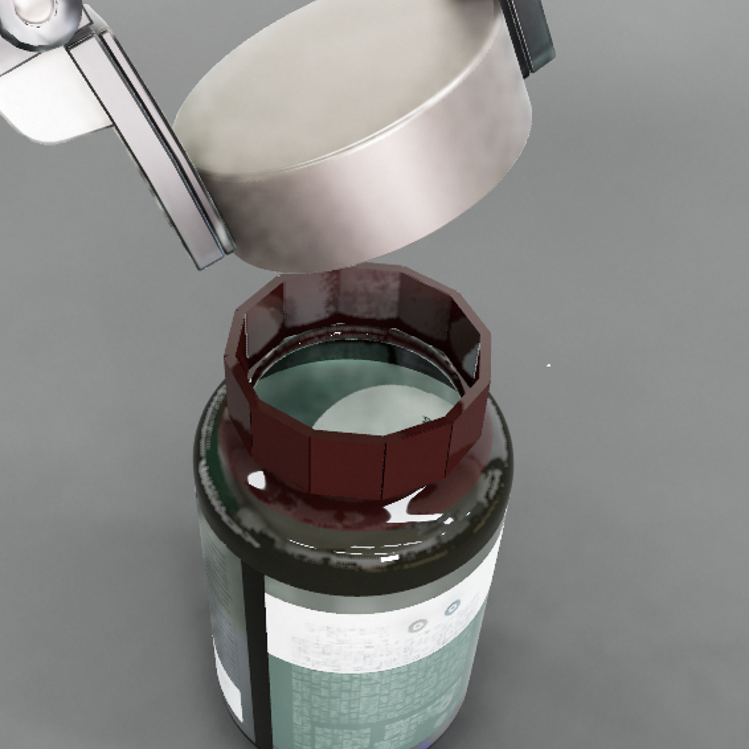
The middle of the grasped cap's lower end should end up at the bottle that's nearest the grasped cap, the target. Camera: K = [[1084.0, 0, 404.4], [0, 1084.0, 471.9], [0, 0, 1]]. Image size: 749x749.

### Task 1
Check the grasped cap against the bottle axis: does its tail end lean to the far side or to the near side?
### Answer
far side
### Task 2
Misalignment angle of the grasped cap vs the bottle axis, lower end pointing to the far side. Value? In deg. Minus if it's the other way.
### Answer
-3
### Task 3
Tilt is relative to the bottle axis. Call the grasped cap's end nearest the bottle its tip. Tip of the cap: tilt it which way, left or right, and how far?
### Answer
25° to the left
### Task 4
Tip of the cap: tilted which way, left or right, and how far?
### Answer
25° to the right
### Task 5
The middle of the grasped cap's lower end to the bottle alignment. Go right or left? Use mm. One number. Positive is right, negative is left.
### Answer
-0.5
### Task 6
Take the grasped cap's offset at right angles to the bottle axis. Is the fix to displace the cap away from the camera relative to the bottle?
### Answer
No
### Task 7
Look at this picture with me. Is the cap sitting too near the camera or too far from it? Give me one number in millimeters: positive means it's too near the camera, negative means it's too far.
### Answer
-10.8 mm
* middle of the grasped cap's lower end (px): (372, 164)
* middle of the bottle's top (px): (360, 344)
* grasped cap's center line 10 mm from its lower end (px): (348, 111)
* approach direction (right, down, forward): [-0.07, 0.65, 0.76]
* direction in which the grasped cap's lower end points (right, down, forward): [0.35, 0.64, 0.68]
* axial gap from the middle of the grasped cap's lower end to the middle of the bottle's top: 30.1 mm
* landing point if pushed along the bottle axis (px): (365, 305)
